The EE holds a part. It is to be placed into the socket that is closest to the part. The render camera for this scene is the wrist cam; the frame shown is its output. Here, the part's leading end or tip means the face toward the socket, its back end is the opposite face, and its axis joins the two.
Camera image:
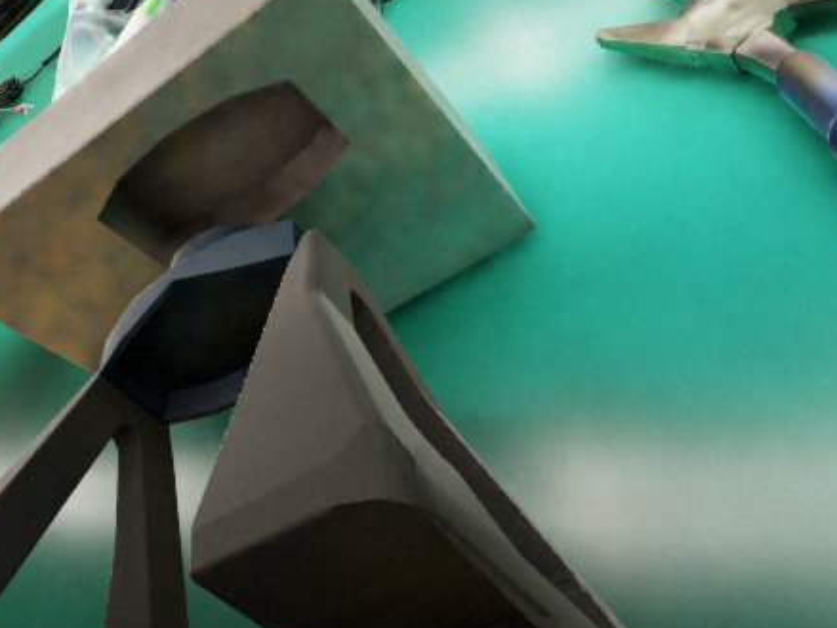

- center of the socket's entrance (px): (221, 181)
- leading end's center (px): (227, 265)
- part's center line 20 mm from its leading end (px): (223, 332)
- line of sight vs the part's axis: 41°
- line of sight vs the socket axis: 41°
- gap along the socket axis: 7 mm
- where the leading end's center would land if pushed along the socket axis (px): (225, 242)
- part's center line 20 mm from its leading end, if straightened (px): (234, 340)
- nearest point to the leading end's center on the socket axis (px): (222, 203)
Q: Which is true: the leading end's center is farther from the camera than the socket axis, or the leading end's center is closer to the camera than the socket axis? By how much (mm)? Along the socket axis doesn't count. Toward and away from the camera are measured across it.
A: farther, 19 mm
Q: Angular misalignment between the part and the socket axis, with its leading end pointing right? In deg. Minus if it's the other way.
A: 5
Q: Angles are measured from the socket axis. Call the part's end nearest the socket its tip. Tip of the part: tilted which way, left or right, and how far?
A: 5° to the right
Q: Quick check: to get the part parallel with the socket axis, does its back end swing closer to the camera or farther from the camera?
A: farther
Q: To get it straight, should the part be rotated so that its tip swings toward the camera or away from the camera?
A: Toward the camera
